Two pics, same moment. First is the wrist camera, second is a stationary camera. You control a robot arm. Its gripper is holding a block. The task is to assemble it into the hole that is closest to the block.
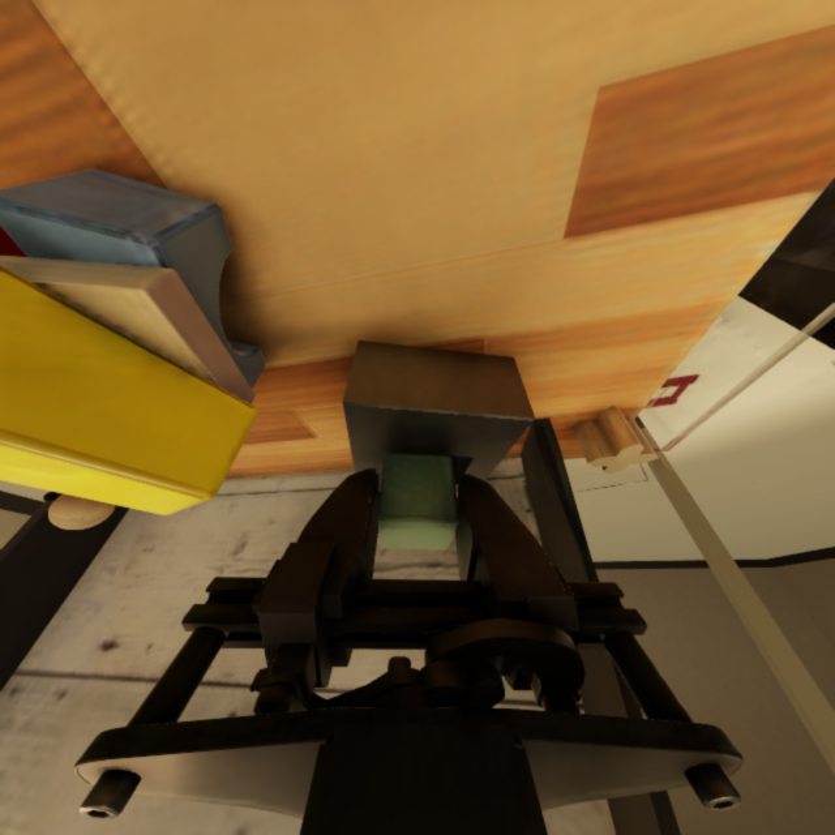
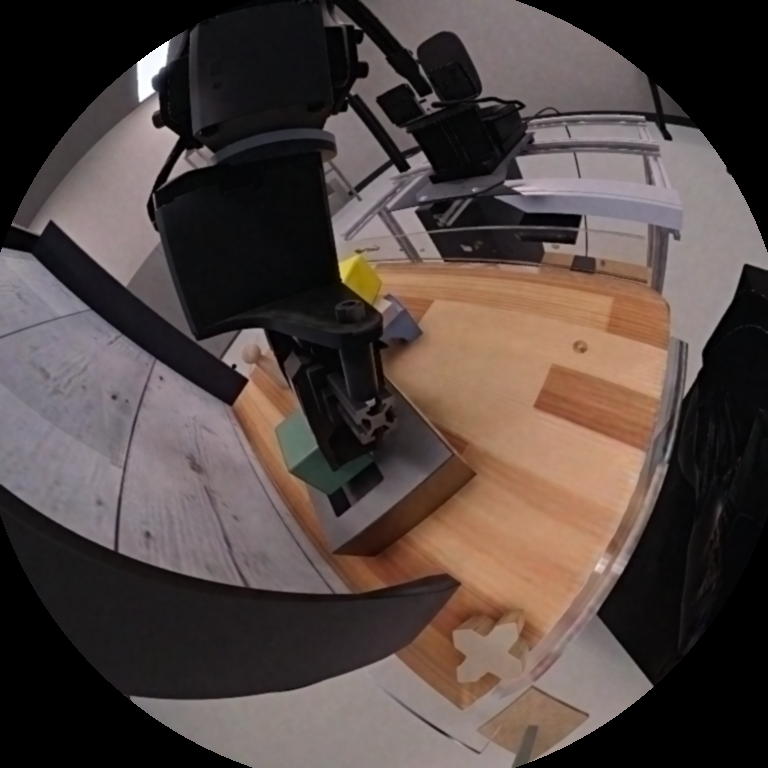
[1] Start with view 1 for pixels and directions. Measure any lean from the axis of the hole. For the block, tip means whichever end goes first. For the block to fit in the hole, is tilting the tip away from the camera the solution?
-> No

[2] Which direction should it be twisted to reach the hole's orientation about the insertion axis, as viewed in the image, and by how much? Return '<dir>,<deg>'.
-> clockwise,3

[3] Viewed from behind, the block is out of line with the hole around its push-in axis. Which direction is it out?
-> Counterclockwise

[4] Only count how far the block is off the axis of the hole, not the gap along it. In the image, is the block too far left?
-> Yes

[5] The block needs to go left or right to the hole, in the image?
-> Right

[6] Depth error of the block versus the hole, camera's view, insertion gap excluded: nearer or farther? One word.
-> nearer

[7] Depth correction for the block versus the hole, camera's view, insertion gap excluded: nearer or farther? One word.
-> farther

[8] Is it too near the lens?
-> Yes
